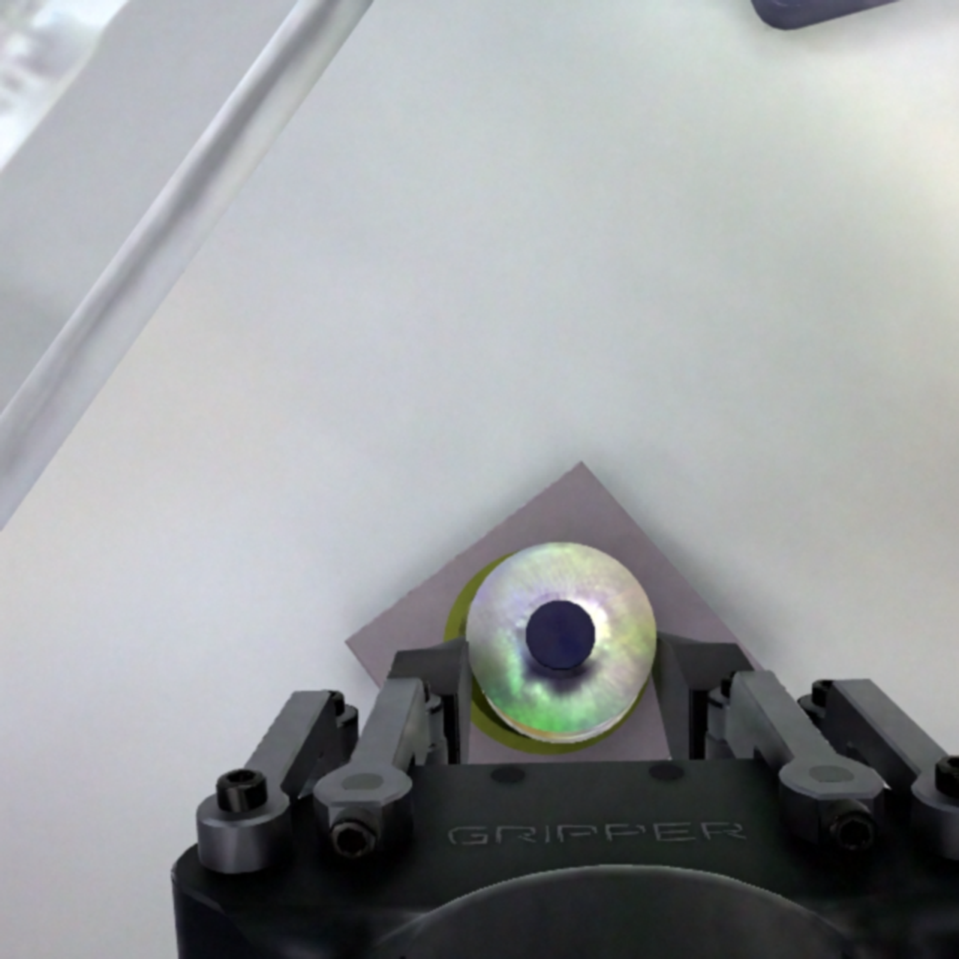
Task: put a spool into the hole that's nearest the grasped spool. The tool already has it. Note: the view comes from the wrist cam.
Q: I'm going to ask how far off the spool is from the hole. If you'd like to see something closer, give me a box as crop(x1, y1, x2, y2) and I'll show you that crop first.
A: crop(400, 540, 760, 900)
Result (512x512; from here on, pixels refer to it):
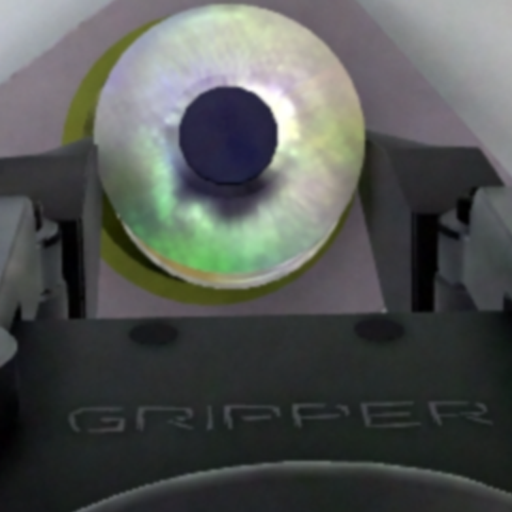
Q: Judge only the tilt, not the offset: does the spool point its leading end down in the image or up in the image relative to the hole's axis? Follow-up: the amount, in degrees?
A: up, 1.3 degrees
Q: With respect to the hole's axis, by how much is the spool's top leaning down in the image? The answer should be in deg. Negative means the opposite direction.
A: 1.3
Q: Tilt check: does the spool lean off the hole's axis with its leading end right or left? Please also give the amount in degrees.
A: right, 0.5 degrees
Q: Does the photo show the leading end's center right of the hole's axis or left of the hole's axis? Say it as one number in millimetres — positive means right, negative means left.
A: 2.8
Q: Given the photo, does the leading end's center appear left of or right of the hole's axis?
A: right
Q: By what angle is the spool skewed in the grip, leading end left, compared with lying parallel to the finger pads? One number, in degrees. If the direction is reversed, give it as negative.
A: -1.4
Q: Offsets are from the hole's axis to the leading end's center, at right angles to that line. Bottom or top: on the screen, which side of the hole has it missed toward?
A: bottom
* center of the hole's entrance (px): (209, 153)
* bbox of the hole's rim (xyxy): [80, 28, 339, 284]
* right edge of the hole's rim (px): (339, 151)
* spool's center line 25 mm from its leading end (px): (228, 138)
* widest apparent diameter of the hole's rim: 260 px
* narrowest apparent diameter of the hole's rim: 254 px
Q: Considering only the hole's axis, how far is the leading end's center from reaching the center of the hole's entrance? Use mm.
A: Hard to tell when looking along the axis: probably 5 to 32 mm. A look from the side would settle it.
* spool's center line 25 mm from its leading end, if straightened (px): (229, 134)
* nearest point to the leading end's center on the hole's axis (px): (209, 143)
